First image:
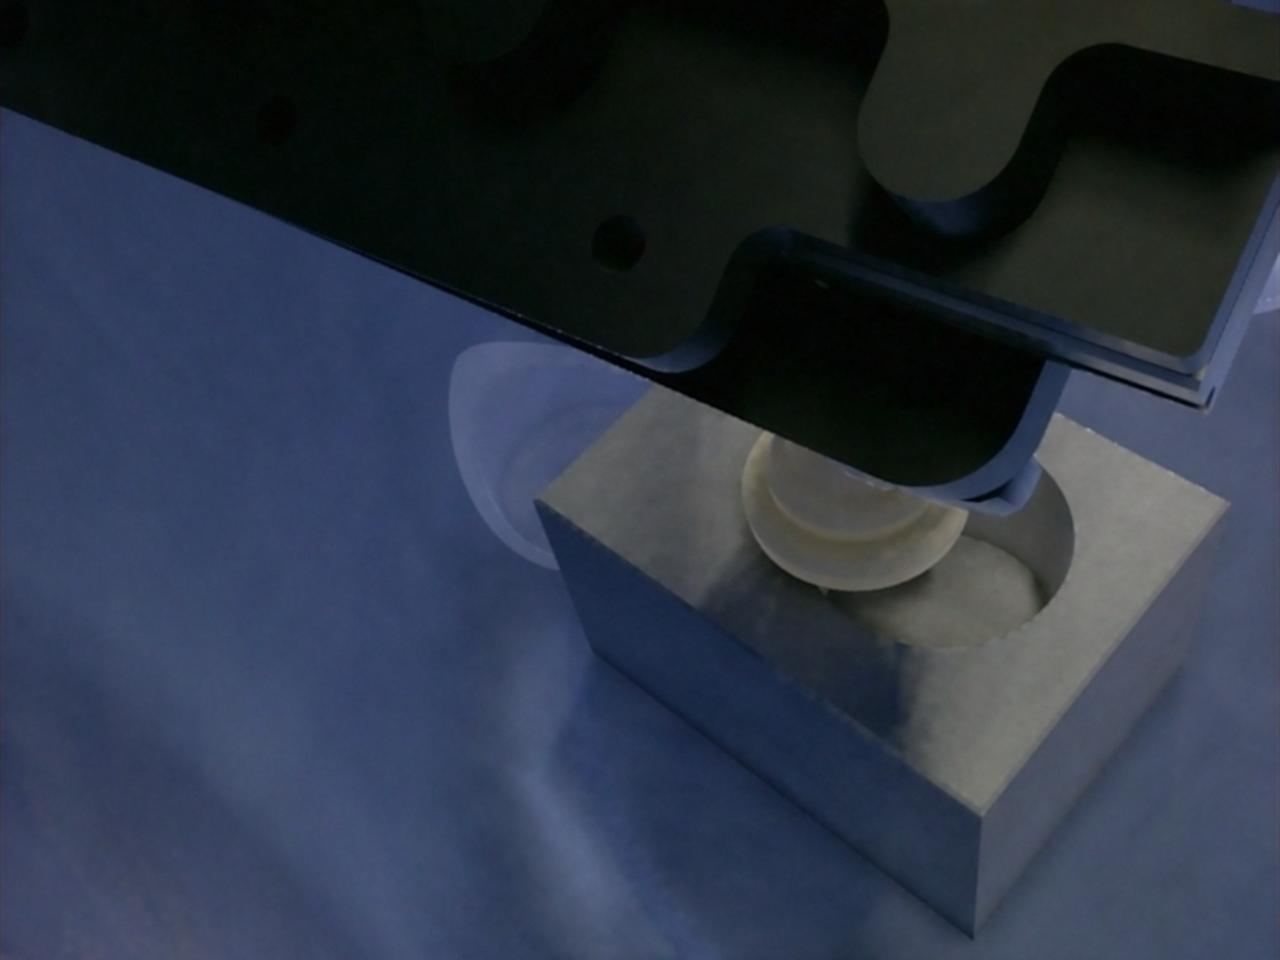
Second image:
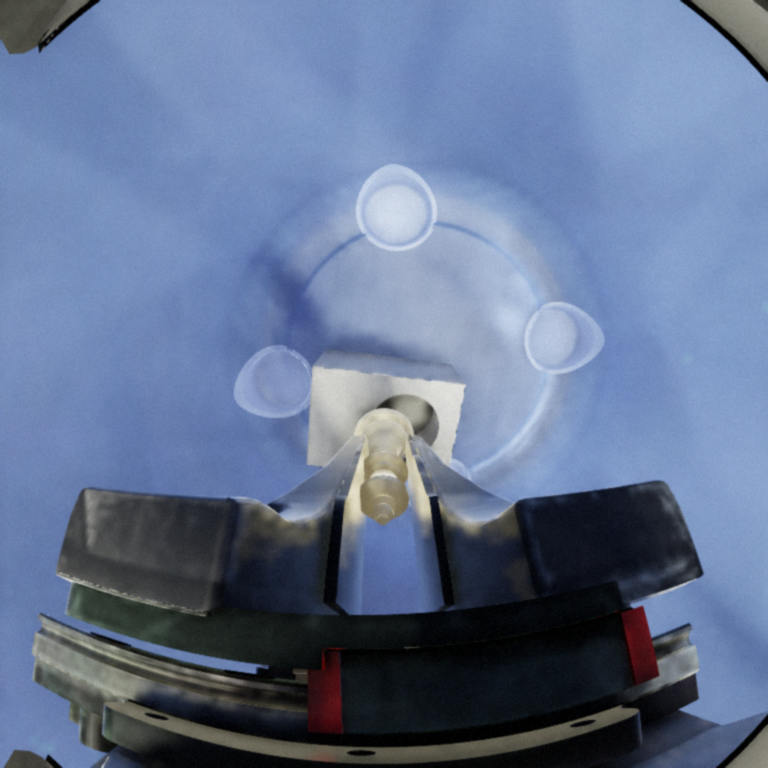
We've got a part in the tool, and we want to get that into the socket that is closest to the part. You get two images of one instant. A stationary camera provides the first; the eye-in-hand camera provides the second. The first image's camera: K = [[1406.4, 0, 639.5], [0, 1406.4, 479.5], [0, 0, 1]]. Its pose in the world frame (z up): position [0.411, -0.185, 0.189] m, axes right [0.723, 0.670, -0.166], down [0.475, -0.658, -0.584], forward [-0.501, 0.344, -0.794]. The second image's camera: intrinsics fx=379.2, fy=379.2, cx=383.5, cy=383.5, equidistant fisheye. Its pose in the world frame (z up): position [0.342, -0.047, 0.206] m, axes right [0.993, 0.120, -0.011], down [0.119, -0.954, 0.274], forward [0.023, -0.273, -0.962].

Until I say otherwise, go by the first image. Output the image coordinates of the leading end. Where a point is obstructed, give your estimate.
(856, 496)
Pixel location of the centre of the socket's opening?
(936, 531)
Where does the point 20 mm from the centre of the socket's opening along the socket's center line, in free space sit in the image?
(937, 424)
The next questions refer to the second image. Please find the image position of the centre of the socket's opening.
(404, 427)
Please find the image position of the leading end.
(384, 435)
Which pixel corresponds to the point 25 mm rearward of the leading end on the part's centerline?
(383, 462)
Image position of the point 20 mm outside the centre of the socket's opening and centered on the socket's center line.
(406, 446)
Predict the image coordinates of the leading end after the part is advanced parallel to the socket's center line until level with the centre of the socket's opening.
(384, 432)
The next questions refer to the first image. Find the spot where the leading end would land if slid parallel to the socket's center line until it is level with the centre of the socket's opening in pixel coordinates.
(858, 514)
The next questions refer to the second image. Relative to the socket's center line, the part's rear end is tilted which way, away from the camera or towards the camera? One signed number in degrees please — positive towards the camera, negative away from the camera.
-1
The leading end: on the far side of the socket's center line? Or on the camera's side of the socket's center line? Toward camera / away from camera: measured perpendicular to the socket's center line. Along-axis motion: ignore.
far side
